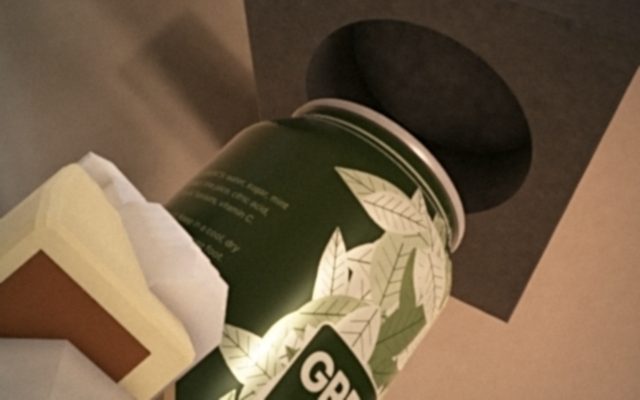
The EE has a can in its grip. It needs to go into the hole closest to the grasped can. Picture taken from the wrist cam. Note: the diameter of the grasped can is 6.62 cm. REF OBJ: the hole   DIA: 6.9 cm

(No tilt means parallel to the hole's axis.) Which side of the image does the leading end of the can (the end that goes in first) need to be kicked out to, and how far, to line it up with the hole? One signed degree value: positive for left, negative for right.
5°
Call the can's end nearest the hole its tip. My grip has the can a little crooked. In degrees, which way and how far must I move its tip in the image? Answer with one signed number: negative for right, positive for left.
5°
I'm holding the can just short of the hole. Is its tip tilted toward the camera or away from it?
Toward the camera.
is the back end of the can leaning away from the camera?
yes
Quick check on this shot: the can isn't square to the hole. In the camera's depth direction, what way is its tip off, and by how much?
Toward the camera, 5°
